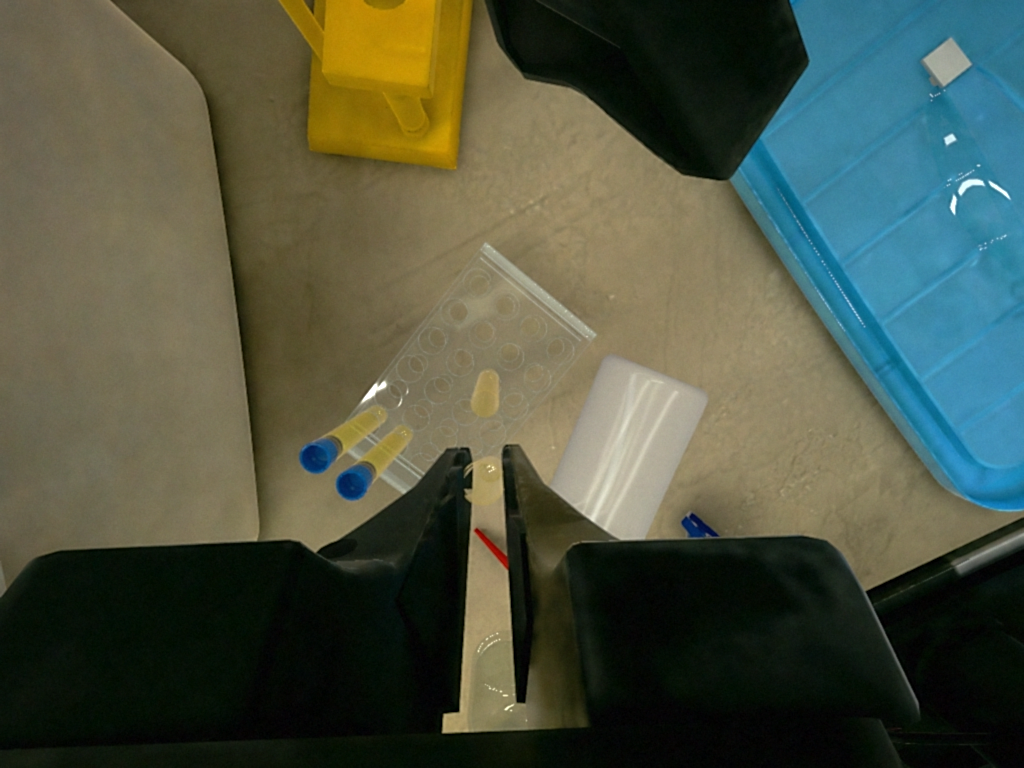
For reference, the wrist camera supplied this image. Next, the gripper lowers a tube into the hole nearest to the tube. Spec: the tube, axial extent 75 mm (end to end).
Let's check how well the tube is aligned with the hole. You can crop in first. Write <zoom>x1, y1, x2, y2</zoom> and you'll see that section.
<zoom>410, 370, 570, 530</zoom>
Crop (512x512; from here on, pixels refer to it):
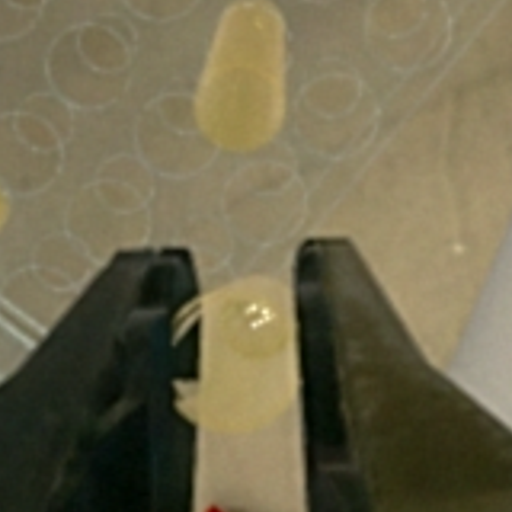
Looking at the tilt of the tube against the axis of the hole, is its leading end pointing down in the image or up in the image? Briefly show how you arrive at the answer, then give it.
Leading end at [259, 318]
50 mm back along its center line: [244, 342]
If it were straight, that would be at [249, 478]
The difference has a component of 129.5 px up in the image
At about 9.47 px/mm, that's 129.5 / 9.47 = 13.7 mm
Its back end leans asin(13.7 / 50) = 16° that way, so its leading end points down in the image
=> down
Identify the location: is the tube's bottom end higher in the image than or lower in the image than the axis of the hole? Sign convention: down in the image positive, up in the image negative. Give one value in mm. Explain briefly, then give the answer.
Leading end at [259, 318], hole at [264, 203]
Gap along the axis ≈ 50.9 mm
Pushed straight in, it lands at [264, 218]
Its miss has a component of 14.7 px down in the image
Scale that way ≈ 5.92 px/mm
Offset = 14.7 / 5.92 = 2.5 mm
=> 2.5
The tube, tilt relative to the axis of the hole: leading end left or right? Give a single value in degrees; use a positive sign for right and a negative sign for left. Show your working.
Leading end at [259, 318]
50 mm back along its center line: [244, 342]
If it were straight, that would be at [249, 478]
The difference has a component of 5.0 px left
At about 9.94 px/mm, that's 5.0 / 9.94 = 0.5 mm
Its back end leans asin(0.5 / 50) = 1° that way, so its leading end points right
=> 1
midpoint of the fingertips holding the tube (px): [234, 215]
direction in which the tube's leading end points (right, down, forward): [-0.01, 0.13, 0.99]
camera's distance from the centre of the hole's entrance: 25.8 cm
